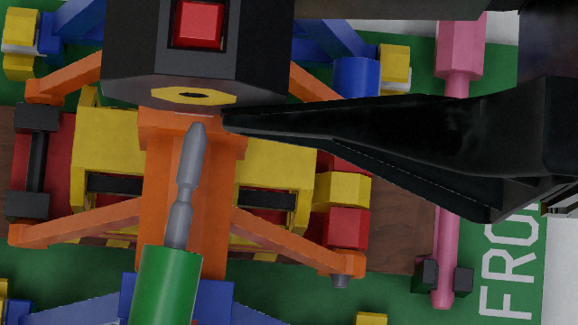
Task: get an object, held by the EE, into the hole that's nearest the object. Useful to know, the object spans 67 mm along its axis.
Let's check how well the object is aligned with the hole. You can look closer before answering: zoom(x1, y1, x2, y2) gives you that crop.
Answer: zoom(90, 70, 290, 270)
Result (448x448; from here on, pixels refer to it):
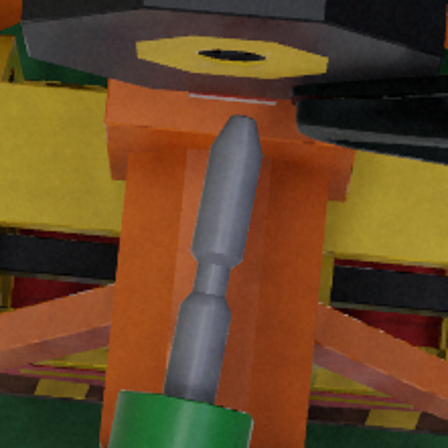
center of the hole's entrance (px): (232, 56)
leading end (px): (243, 116)
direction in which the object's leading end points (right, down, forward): [0.18, -0.97, 0.14]
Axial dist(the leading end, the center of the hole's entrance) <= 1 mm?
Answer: no
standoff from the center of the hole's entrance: 8 mm
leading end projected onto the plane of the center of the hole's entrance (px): (248, 46)
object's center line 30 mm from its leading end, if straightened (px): (223, 378)
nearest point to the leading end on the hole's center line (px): (227, 126)
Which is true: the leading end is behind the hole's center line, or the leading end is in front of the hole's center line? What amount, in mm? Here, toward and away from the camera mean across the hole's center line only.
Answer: in front, 7 mm
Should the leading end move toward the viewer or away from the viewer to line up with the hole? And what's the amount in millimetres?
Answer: away, 7 mm
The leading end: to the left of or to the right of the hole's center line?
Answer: right
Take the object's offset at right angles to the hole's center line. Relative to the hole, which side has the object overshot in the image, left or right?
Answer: Right
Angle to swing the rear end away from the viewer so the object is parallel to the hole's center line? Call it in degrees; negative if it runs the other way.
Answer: -1
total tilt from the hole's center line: 7°
